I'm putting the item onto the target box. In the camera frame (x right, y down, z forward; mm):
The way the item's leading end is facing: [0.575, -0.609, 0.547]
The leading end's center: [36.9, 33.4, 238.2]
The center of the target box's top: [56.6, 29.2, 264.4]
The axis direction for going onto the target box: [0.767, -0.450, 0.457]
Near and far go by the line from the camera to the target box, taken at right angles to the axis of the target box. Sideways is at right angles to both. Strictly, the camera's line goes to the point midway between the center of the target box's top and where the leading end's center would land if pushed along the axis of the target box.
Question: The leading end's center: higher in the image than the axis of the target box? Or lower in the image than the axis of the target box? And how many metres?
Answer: 0.0028 m higher
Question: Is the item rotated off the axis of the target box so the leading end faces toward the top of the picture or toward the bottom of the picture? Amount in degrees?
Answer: 15° up
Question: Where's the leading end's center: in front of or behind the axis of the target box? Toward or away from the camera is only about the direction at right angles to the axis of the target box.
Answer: in front
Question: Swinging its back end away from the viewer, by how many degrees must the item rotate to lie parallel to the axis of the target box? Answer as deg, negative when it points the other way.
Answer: 4
